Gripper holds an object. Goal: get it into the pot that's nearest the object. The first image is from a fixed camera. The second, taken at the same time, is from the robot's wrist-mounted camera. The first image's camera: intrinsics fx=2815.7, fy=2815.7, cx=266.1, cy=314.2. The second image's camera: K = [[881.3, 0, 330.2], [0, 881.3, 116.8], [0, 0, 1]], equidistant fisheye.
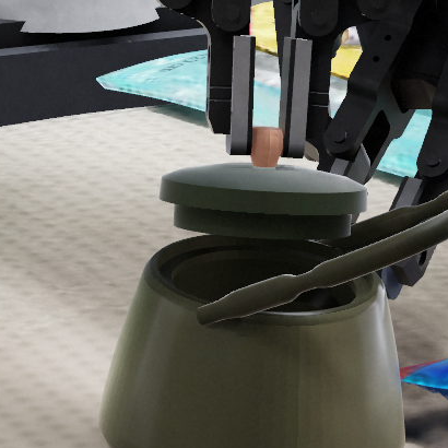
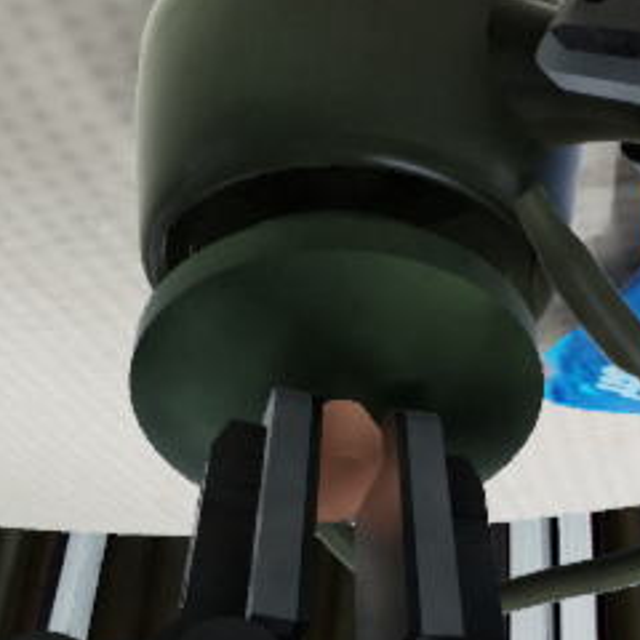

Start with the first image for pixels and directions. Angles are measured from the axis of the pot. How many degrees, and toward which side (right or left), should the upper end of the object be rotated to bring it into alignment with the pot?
2° to the right
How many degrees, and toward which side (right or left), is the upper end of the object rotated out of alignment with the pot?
2° to the left
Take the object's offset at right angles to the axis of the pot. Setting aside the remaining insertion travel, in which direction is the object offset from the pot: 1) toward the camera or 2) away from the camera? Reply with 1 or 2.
2
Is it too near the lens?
No
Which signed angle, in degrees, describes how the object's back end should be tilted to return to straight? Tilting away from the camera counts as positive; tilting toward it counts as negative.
-14°
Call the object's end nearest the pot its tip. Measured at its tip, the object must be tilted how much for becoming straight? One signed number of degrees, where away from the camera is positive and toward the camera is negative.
+14°
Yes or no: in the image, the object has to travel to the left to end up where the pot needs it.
No
